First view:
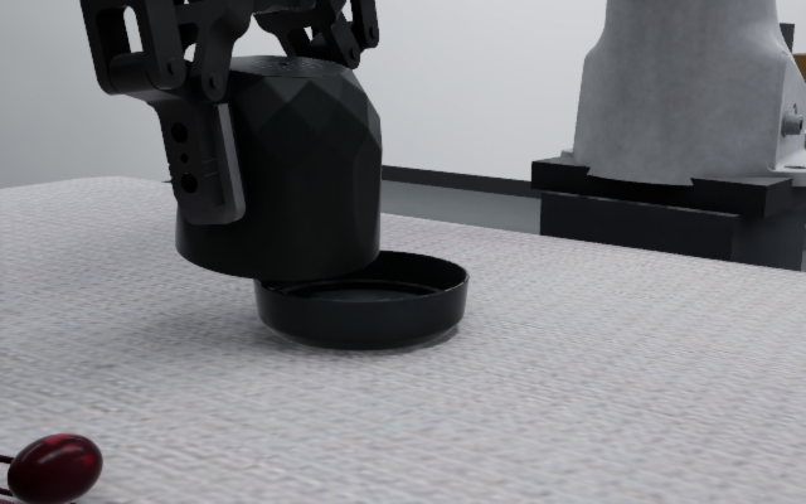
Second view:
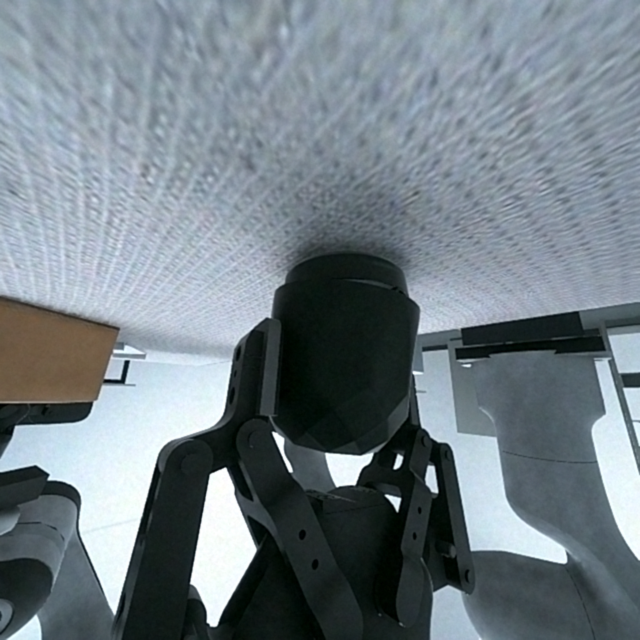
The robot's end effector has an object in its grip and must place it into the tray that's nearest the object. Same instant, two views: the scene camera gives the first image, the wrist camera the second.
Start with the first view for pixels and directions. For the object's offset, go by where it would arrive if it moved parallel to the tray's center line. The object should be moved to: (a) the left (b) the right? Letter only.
b
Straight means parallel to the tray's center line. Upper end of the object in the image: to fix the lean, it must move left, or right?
left
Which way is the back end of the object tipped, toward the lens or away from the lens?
Toward the lens
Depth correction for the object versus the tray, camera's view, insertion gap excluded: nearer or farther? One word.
farther
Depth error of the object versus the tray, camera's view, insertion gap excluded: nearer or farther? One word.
nearer
